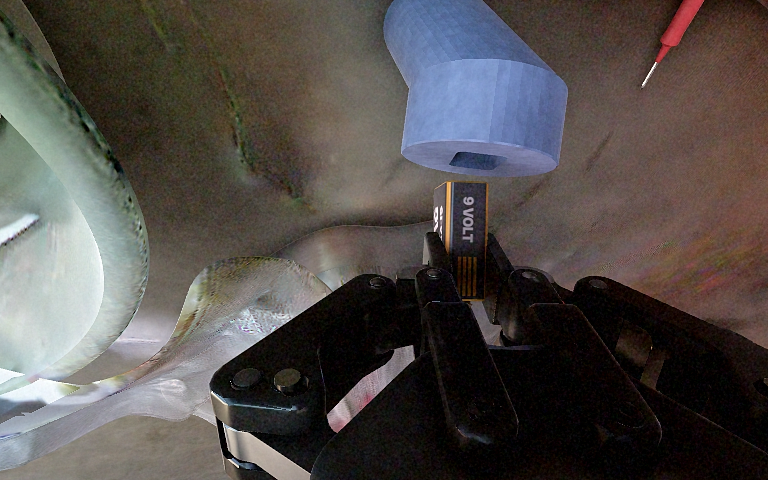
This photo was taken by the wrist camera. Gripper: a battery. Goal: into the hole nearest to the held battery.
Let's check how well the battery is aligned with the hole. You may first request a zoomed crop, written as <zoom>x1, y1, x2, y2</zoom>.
<zoom>400, 110, 590, 300</zoom>
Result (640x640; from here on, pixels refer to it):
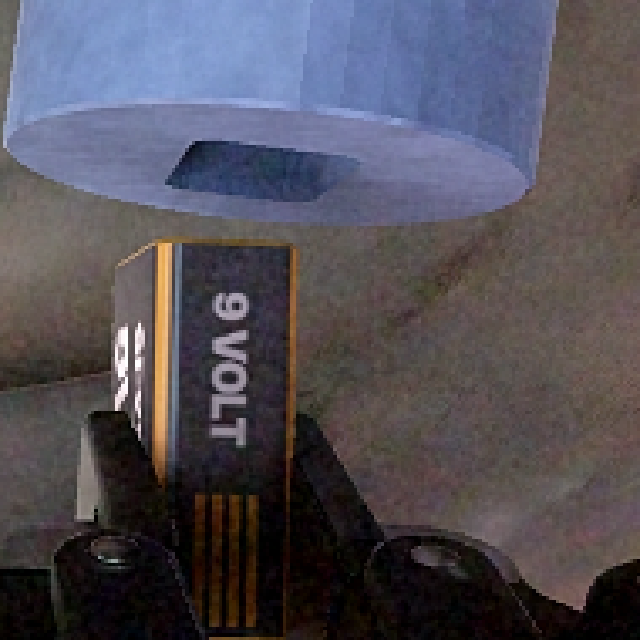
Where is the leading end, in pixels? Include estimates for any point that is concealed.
[200, 255]
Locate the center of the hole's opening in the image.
[256, 174]
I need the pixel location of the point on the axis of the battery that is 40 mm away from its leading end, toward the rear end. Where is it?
[193, 586]
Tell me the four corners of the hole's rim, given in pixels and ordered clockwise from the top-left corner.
[195, 137], [369, 158], [308, 204], [162, 186]
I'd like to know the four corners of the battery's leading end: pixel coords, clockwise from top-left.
[110, 266], [158, 235], [306, 241], [236, 271]
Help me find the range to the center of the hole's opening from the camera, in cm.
16.4 cm
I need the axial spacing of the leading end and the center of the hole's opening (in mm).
9.4 mm
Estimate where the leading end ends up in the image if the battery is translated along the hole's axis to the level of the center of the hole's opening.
[211, 177]
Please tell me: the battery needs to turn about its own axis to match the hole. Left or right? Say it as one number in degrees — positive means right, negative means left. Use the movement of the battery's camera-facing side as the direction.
-7
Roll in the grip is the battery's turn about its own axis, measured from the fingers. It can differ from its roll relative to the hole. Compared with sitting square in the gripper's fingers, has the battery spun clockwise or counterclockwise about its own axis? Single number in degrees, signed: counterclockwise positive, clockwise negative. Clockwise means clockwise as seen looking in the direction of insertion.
-5
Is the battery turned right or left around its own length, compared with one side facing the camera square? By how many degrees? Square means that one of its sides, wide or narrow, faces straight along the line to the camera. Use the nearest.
Right, 15°
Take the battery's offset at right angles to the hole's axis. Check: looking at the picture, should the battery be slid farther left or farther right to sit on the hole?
Farther right
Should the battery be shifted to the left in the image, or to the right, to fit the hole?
It should be shifted to the right.
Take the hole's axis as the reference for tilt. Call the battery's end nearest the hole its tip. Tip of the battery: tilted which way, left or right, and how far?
6° to the left
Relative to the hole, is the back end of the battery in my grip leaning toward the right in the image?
Yes
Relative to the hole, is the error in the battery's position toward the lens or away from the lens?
Away from the lens
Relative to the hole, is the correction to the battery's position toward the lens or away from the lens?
Toward the lens
